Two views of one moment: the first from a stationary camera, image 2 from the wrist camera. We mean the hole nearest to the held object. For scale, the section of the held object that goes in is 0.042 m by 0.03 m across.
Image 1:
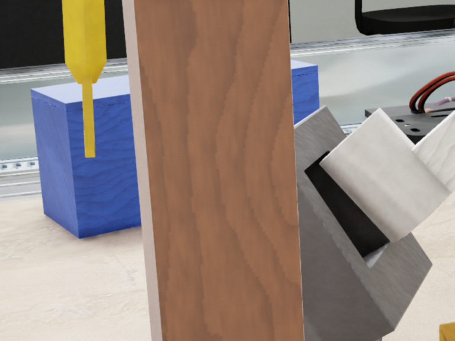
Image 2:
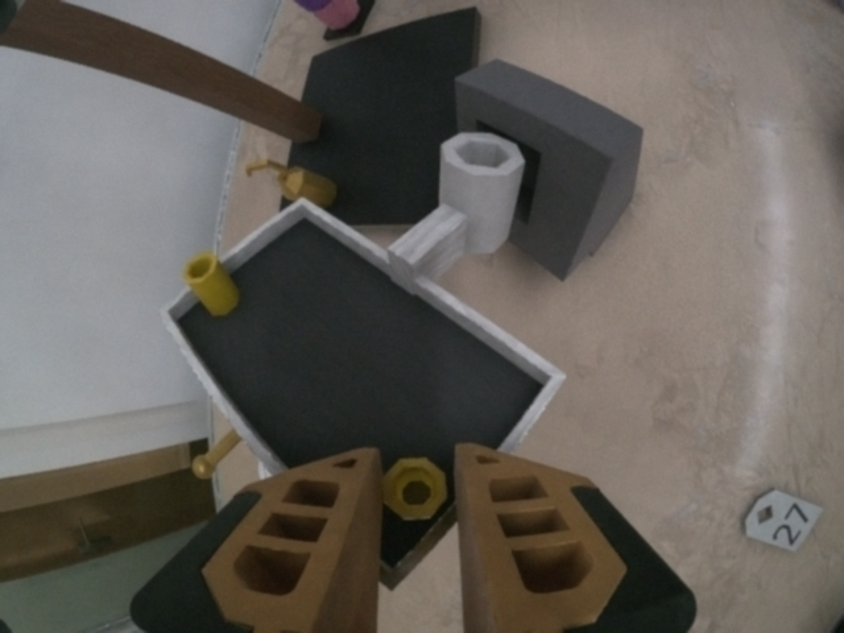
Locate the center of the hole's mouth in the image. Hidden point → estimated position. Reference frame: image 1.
[348, 207]
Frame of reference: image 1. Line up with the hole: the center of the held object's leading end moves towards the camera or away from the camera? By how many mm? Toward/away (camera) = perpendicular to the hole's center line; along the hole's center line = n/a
0 mm
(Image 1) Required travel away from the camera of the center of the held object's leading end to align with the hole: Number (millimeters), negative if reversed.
0
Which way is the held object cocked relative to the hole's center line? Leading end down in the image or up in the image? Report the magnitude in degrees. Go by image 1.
10° down
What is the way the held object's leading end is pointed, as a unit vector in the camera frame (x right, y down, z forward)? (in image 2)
[0.65, -0.64, 0.40]
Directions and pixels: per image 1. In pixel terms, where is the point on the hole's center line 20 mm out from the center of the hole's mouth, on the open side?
[389, 182]
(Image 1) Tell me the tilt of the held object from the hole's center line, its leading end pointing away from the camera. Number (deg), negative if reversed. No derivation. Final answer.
-5
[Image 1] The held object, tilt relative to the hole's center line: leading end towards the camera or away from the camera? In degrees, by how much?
5° towards
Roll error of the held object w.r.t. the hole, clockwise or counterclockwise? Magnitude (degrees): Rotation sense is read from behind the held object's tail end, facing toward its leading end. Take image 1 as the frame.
1° counterclockwise
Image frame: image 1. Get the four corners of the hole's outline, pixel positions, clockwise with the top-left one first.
[303, 170], [328, 149], [390, 241], [370, 269]
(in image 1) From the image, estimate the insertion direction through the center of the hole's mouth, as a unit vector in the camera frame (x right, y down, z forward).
[-0.74, 0.50, 0.45]
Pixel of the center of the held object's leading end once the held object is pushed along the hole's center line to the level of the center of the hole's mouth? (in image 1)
[347, 206]
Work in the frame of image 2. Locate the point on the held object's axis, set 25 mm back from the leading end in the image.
[463, 205]
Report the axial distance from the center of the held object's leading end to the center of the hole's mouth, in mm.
5
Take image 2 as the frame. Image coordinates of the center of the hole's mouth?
[504, 174]
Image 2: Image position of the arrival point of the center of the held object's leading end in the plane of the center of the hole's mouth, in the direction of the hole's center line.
[504, 173]
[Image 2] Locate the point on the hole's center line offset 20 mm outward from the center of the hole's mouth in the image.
[474, 197]
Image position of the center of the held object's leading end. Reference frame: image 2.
[496, 178]
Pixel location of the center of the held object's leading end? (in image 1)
[358, 199]
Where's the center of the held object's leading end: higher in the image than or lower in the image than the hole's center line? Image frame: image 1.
Higher
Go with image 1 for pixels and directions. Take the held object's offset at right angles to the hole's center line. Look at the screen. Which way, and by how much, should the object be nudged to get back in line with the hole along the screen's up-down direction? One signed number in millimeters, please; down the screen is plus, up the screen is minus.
+1 mm
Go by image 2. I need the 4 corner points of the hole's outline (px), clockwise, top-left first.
[476, 118], [541, 153], [527, 225], [476, 190]
